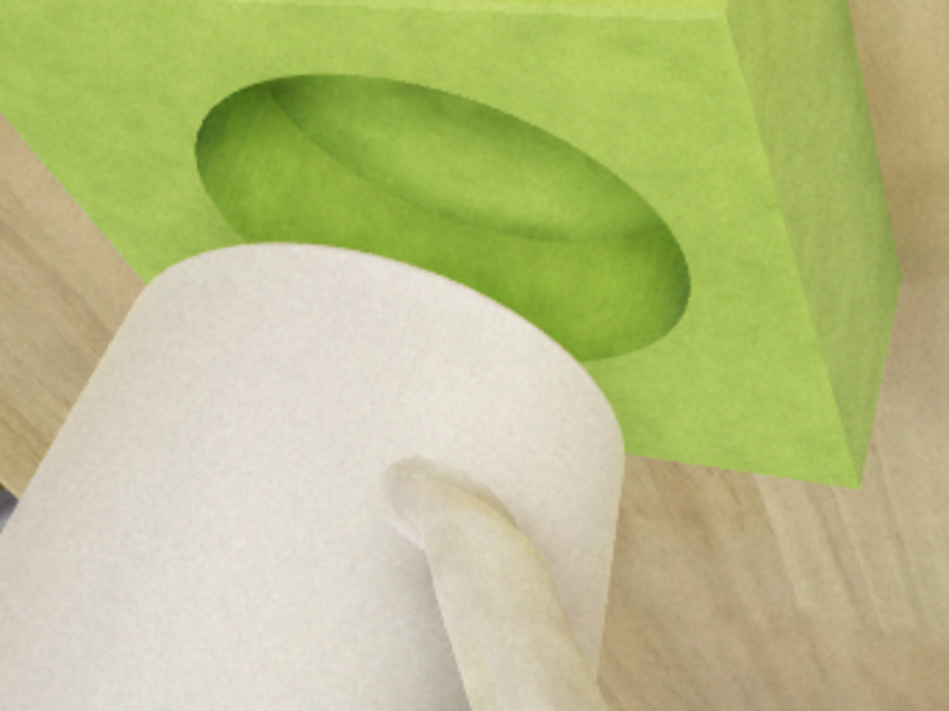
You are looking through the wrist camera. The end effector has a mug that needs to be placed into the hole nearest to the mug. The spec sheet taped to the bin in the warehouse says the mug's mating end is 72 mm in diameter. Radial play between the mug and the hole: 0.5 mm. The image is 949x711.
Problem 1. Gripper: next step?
Swing the mug's back end 8.1 degrees farther from the camera, pivoting on its leading end. Then push it straight in.
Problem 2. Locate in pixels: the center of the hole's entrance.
(436, 232)
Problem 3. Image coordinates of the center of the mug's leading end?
(374, 398)
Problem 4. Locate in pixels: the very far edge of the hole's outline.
(400, 332)
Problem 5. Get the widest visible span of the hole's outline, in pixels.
518
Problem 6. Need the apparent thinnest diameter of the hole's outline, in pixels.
242
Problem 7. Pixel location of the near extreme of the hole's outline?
(484, 103)
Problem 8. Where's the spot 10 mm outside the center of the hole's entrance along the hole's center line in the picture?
(415, 292)
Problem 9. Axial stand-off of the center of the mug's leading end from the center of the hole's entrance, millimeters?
26.7 mm
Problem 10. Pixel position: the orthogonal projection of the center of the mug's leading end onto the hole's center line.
(376, 398)
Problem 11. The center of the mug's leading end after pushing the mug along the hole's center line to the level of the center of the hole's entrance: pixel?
(435, 232)
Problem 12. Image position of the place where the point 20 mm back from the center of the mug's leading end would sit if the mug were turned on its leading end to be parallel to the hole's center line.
(324, 535)
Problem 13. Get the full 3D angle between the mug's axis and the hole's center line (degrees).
8.1
